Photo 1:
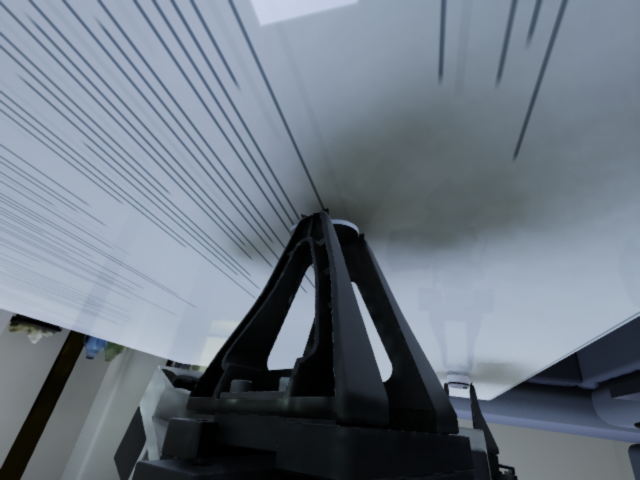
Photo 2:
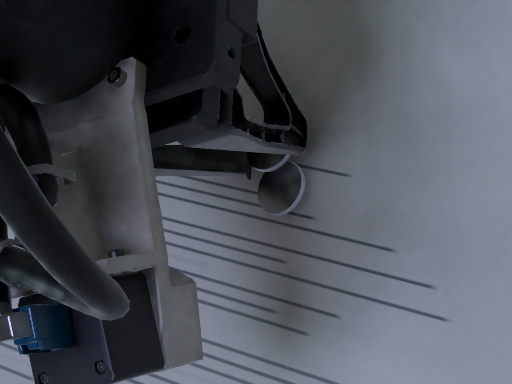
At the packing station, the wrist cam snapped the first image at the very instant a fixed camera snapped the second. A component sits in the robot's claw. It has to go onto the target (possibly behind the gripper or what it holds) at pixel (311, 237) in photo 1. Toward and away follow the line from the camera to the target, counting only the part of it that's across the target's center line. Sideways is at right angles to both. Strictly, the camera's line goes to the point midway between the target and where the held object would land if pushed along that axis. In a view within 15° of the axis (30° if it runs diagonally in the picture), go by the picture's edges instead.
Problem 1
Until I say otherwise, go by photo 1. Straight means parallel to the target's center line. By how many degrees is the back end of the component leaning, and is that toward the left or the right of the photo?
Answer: 6°, toward the right.
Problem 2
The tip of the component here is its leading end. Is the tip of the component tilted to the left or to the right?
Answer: The tip is tilted to the left.
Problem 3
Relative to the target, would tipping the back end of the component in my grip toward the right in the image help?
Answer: No
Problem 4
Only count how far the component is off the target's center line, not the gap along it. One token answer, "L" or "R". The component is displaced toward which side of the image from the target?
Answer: R
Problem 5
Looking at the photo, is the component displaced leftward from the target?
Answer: No
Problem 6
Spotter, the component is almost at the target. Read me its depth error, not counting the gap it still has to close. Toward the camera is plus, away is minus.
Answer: +12 mm
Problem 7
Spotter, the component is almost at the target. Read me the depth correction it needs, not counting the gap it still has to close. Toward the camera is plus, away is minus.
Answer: -12 mm
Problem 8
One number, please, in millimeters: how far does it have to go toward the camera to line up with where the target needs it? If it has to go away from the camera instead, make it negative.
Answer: -12 mm
